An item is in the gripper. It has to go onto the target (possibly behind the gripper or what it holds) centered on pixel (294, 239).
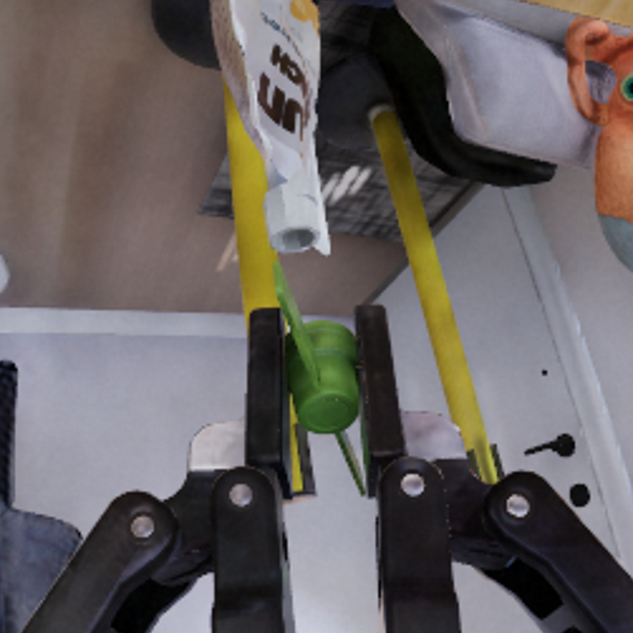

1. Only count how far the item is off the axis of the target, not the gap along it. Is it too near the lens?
No

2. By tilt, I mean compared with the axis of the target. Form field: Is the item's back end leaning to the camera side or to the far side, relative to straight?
The back end leans 25.4° to the camera side.
